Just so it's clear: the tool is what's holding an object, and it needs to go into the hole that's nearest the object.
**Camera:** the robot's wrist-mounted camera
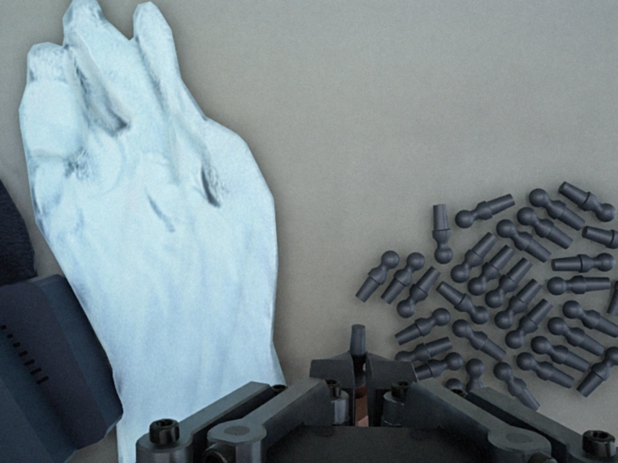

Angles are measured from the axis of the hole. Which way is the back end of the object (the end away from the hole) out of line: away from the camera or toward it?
Away from the camera
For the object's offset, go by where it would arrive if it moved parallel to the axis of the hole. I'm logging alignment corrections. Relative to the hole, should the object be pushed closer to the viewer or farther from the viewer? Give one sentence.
It should be pushed closer to the viewer.
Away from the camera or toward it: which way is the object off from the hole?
away
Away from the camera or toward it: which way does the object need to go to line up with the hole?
toward
